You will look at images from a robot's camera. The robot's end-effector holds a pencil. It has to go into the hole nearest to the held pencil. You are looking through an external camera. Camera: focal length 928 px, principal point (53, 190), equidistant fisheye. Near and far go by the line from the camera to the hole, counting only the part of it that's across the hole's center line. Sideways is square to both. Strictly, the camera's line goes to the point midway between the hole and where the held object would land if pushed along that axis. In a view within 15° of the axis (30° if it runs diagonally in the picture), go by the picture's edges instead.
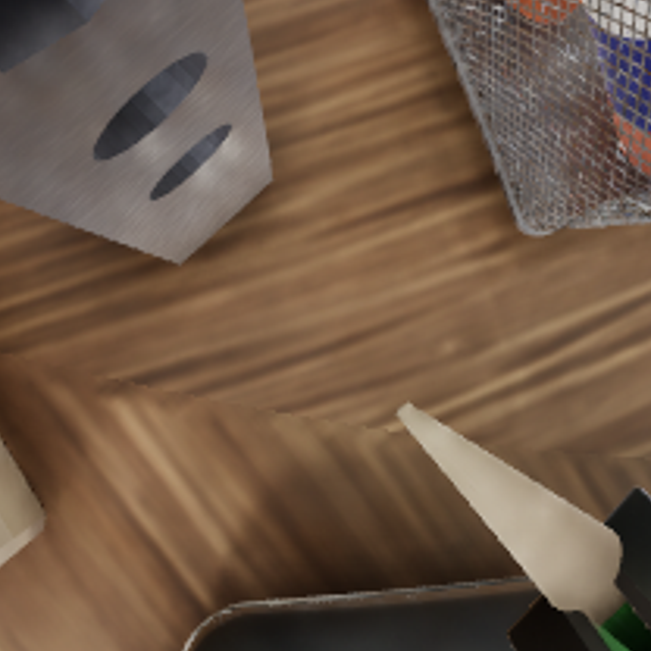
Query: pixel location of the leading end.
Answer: (401, 408)

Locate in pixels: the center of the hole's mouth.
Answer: (151, 107)

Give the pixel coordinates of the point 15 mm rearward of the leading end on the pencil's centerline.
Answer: (529, 520)

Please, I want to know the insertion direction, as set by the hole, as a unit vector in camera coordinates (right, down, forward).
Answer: [-0.64, -0.73, 0.26]

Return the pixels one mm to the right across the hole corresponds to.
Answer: 11.4

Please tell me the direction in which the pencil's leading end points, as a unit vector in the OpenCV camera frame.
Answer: [-0.71, -0.62, 0.33]

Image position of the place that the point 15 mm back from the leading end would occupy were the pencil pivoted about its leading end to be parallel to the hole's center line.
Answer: (510, 536)

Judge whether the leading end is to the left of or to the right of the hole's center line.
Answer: left

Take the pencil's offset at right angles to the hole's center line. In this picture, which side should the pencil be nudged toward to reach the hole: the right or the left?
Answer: It should be nudged toward the right.

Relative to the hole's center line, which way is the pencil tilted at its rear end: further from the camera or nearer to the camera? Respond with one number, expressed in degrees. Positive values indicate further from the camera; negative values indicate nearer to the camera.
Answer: -3

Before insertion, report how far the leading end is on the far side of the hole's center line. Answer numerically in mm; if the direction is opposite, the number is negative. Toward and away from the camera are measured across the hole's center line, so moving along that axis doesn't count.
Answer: -1
